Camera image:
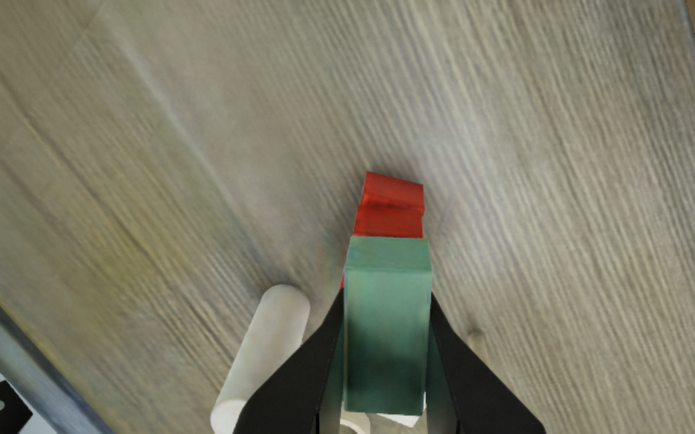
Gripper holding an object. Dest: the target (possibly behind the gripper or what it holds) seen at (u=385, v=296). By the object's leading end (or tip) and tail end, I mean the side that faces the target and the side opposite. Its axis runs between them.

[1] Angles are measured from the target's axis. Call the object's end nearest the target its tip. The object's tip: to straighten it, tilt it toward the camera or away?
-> Toward, by 5°.
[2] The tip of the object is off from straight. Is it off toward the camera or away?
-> away
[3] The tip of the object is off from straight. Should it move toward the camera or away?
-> toward
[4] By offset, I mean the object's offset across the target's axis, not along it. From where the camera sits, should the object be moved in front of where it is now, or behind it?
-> behind
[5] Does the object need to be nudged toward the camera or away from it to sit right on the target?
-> Away from it
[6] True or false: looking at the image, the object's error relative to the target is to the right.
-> True
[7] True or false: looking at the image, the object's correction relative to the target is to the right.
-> False
